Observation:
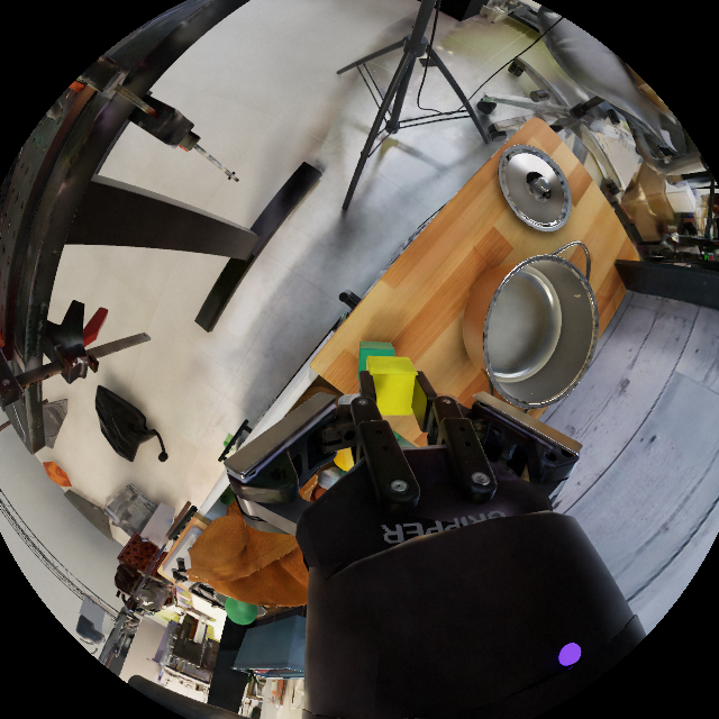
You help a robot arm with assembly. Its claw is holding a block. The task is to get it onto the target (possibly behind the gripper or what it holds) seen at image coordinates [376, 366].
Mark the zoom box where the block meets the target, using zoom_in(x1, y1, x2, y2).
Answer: zoom_in(310, 310, 430, 430)
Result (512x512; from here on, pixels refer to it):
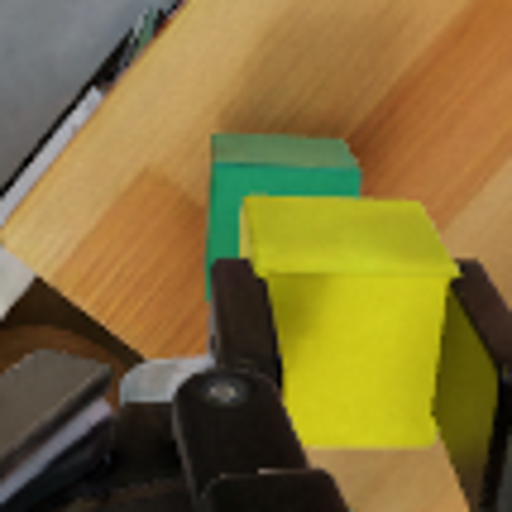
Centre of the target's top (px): [283, 238]
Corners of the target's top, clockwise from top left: [213, 163], [362, 170], [349, 311], [204, 304]
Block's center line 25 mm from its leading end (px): [346, 350]
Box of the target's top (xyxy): [204, 163, 362, 311]
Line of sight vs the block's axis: 25.8°
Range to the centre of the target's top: 22.8 cm
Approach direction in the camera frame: [-0.01, -0.27, 0.96]
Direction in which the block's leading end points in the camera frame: [-0.04, -0.36, 0.93]
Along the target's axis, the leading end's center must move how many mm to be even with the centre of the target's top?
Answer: Unclear from this far: roughly 33 to 57 mm. A closer look would help.
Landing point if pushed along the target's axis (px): [305, 217]
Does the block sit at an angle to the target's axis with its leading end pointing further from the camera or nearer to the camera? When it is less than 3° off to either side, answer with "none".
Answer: Nearer
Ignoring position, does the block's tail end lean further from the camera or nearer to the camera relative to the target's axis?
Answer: Further
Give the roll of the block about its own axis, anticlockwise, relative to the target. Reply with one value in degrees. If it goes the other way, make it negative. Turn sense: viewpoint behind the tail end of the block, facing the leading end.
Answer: 0.5
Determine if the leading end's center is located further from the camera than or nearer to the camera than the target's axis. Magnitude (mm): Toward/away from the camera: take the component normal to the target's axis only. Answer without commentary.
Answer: Nearer, 3.0 mm
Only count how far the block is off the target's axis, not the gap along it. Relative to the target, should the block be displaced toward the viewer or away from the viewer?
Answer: Away from the viewer
